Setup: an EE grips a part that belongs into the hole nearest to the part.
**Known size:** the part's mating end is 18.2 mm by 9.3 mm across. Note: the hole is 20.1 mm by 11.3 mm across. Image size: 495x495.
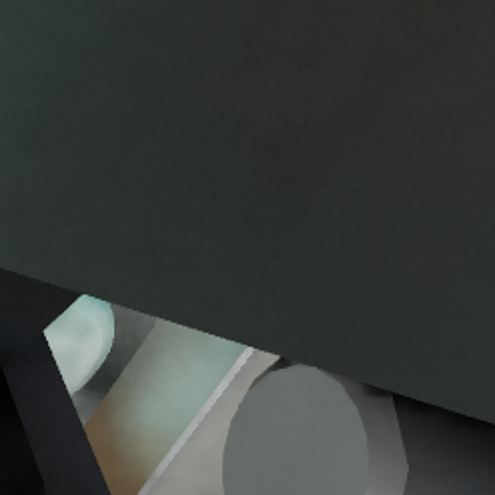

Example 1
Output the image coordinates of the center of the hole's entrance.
[100, 345]

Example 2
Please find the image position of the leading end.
[90, 345]

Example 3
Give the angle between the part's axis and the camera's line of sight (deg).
55

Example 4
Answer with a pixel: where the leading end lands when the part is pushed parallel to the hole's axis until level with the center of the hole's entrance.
[110, 351]

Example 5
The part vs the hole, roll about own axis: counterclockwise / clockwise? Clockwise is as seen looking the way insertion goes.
Counterclockwise

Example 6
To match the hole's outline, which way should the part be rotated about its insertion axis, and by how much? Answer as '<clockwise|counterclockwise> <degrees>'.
clockwise 4

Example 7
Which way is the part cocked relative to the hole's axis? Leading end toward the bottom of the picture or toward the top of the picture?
Down

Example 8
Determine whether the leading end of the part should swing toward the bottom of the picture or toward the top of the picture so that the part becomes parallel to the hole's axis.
Up
